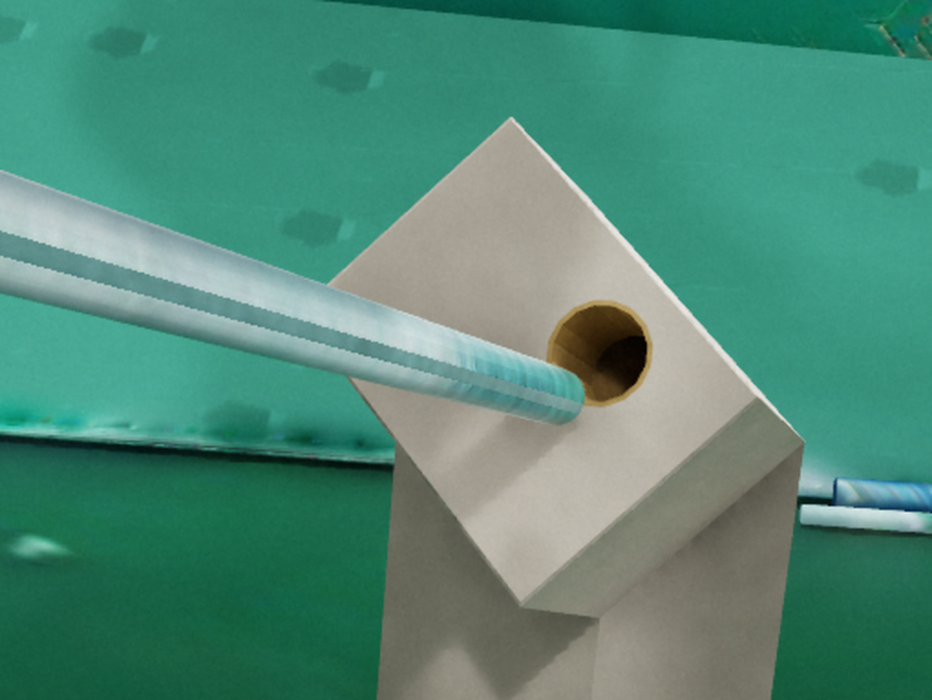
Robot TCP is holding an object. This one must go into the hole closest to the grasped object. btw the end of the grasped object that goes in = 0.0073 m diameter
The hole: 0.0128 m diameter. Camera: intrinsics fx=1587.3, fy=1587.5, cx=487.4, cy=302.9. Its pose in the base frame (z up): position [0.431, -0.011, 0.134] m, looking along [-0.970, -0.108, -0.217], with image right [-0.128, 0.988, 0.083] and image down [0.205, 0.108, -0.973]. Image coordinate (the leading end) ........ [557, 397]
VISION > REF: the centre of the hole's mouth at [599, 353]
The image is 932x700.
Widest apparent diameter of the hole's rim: 99 px
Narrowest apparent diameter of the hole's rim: 92 px
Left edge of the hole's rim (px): [551, 356]
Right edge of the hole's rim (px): [647, 349]
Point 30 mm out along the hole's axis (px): [530, 303]
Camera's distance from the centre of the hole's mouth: 20.8 cm
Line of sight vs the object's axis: 19°
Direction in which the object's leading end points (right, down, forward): [0.35, 0.15, 0.93]
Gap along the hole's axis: 0.004 m
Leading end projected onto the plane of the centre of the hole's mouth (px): [565, 401]

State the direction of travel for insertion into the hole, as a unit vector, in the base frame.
[-0.89, 0.24, -0.38]

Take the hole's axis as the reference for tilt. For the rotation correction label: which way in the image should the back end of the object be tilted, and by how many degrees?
Right, 2°

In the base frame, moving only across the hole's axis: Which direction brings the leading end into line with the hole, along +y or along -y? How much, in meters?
0.004 m +y

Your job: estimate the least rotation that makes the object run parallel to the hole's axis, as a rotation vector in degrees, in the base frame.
[-1, -4, 0]

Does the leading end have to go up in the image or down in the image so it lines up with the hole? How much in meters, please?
0.006 m up

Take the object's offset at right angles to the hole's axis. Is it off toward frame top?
No

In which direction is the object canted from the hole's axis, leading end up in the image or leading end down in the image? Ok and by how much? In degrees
4° up

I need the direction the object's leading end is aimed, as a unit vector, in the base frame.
[-0.91, 0.26, -0.31]
